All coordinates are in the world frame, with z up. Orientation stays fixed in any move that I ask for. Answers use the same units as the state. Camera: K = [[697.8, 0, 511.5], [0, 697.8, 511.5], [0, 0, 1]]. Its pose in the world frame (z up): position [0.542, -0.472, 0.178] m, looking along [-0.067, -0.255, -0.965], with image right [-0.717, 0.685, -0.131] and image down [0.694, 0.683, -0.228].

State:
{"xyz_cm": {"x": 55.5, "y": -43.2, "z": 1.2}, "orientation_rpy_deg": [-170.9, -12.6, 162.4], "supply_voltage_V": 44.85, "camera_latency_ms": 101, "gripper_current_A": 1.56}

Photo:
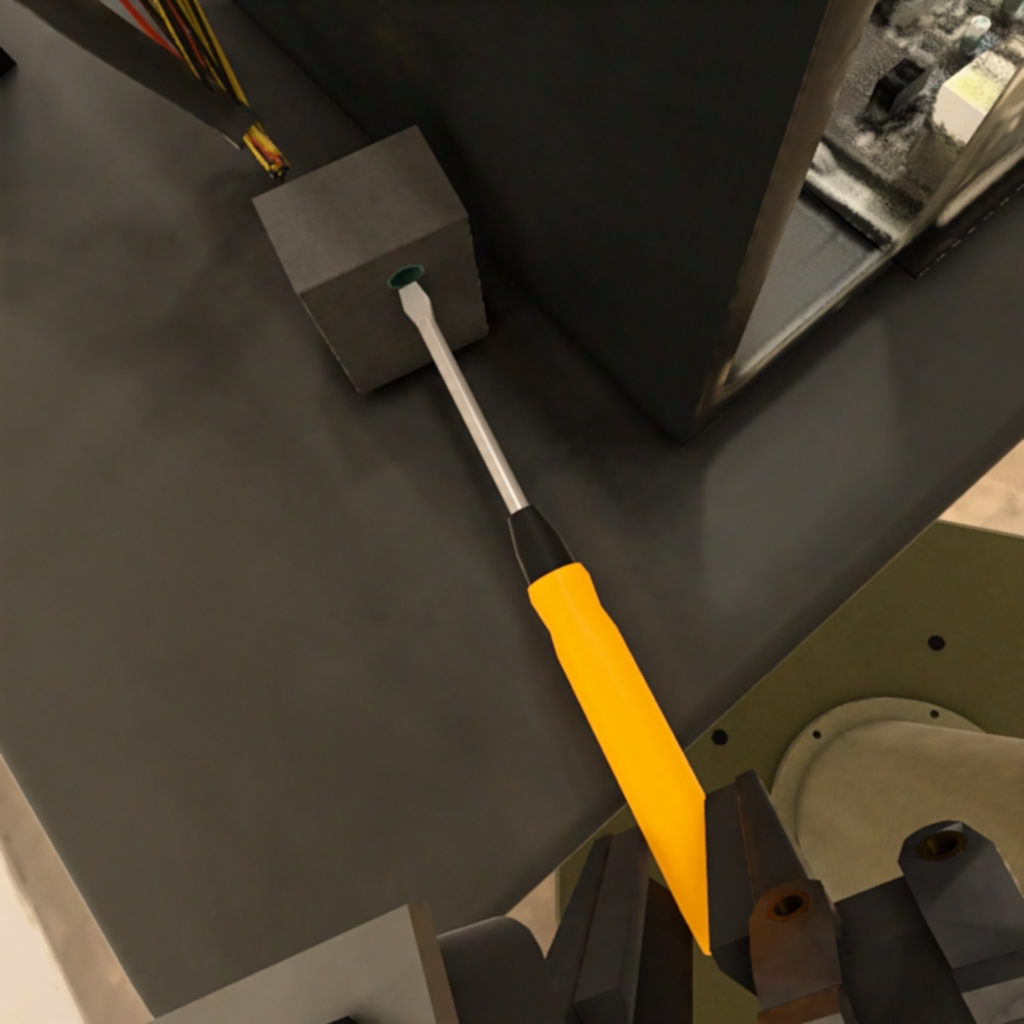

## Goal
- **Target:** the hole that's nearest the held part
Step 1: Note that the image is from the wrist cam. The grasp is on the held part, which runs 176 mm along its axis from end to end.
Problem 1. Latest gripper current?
1.56 A

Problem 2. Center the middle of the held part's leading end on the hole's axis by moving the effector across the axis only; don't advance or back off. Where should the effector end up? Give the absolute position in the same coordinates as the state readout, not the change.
{"x": 55.4, "y": -43.2, "z": 1.4}

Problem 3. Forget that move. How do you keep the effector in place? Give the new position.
{"x": 55.5, "y": -43.2, "z": 1.2}
